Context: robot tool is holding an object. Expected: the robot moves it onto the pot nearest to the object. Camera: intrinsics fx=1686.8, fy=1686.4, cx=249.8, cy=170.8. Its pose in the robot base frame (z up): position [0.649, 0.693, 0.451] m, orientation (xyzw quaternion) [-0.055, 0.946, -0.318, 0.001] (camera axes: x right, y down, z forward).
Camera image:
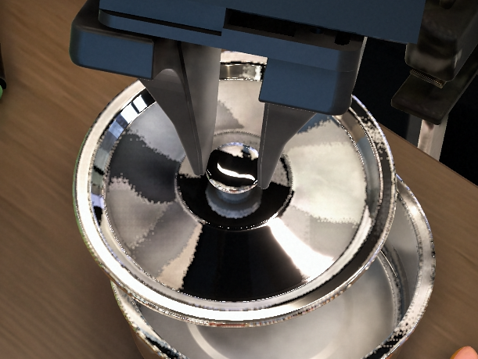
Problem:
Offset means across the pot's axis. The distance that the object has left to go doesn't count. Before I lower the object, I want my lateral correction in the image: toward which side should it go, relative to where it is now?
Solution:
The right.

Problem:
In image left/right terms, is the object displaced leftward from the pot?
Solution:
Yes

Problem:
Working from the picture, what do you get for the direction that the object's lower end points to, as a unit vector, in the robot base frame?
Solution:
[-0.02, -0.09, -1.00]

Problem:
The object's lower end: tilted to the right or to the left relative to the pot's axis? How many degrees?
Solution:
2° right

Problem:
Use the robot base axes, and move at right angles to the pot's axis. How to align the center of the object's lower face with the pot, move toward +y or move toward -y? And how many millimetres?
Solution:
17 mm +y

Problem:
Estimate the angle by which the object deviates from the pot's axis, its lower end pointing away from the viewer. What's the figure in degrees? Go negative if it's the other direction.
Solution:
5

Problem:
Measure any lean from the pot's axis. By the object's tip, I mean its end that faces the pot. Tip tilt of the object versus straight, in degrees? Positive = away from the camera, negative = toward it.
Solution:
+5°

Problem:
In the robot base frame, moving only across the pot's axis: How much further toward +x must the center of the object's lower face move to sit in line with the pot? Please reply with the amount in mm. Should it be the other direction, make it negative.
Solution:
-13

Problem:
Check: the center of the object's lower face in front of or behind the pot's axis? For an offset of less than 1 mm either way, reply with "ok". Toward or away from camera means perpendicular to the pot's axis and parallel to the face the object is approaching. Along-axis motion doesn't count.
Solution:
Behind

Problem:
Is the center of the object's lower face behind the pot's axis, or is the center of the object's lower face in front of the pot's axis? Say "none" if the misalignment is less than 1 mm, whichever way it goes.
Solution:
Behind

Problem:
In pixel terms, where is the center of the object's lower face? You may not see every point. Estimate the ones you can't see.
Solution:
(234, 186)

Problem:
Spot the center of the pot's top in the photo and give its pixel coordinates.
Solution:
(272, 249)

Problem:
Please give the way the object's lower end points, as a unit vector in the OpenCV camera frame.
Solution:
[0.00, 0.53, 0.85]

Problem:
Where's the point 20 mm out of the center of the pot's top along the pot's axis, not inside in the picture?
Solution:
(274, 210)

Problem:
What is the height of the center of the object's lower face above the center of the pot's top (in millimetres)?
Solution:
7

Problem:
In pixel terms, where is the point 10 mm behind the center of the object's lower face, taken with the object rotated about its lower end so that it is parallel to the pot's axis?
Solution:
(235, 166)

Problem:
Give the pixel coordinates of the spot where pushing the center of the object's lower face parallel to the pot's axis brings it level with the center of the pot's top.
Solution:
(234, 201)
